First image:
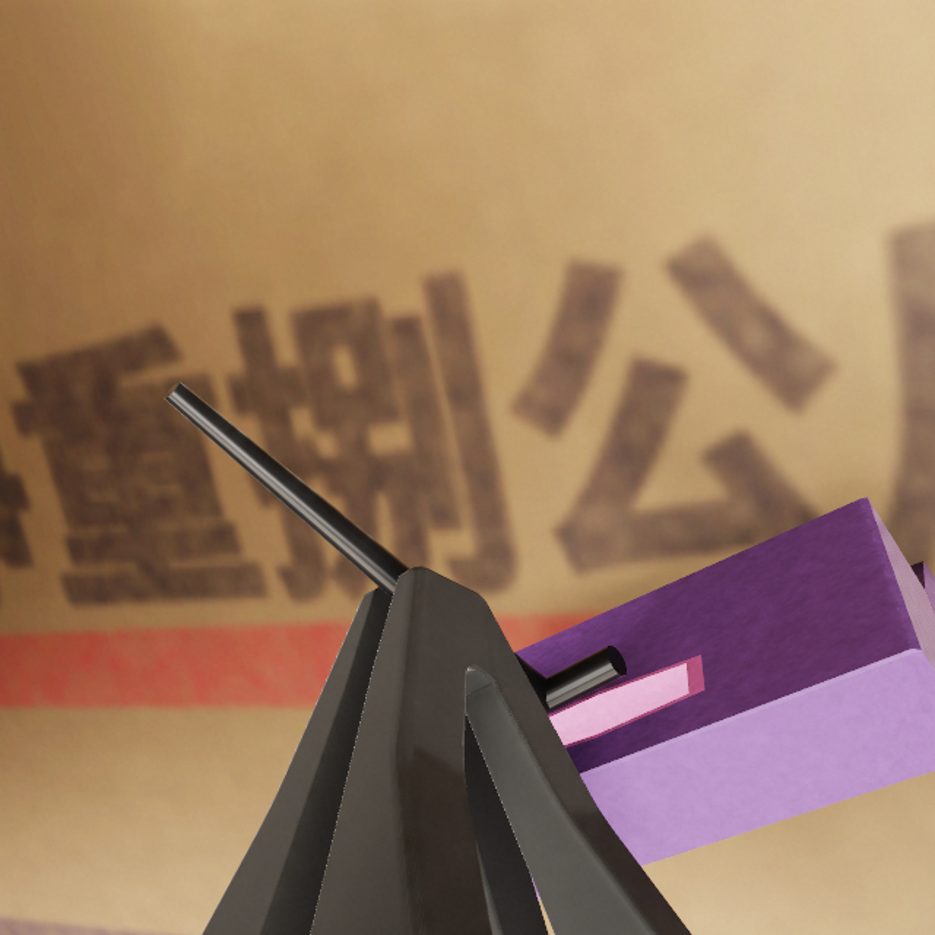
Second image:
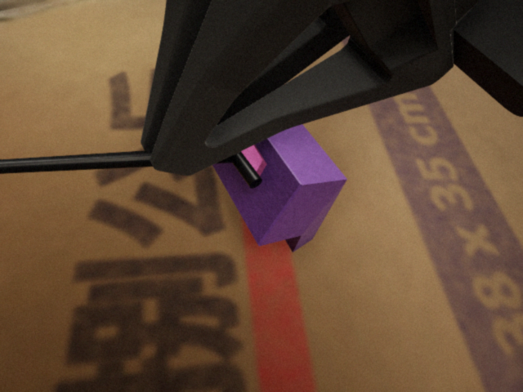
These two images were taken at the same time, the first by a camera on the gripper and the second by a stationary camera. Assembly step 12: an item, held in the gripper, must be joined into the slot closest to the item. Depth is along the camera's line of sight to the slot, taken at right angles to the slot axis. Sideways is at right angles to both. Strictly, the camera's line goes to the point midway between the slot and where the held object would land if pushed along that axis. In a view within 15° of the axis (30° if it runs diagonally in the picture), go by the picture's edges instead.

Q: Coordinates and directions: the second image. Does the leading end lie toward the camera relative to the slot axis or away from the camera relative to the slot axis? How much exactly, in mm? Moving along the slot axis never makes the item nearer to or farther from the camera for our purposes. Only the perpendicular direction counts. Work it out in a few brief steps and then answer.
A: The second image: leading end at [239, 153], slot at [240, 137]
The first image: leading end at [550, 708], slot at [598, 714]
Let g be the gap along the axis, d the offset away from the second image's camera, and s the offset downward in the second image
s ≈ 5.6 mm
In the second image it looks 0.2 mm out along the axis: 0.82 g + 0.57 d - 0.02 s = 0.2
In the first image it looks -4.8 mm across the axis (right is positive): 0.97 d - 0.23 s = -4.8
Solving: g = 2.9 mm, d = -3.6 mm
So: toward, 3.6 mm

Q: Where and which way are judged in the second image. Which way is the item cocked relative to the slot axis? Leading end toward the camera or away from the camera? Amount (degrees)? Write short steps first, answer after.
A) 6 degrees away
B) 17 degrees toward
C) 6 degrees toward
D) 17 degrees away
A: If it were straight, the item would be seen about 55° from end-on
It's seen about 49° from end-on
Its back end leans 55 - 49 = 6° toward the camera, so its leading end points away from the camera
So: A
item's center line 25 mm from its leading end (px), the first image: [437, 613]
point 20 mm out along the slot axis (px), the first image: [521, 625]
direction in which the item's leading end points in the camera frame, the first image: [0.66, 0.62, 0.42]
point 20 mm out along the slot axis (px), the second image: [188, 137]
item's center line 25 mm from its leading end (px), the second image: [175, 157]
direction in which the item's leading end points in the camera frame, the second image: [0.71, -0.13, 0.69]
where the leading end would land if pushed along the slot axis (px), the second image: [246, 153]
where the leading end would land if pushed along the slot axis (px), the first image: [560, 720]

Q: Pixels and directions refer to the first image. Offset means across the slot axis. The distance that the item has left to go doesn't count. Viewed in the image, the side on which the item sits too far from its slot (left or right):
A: Left

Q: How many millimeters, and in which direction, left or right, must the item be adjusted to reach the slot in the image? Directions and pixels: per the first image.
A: 4.8 mm, right
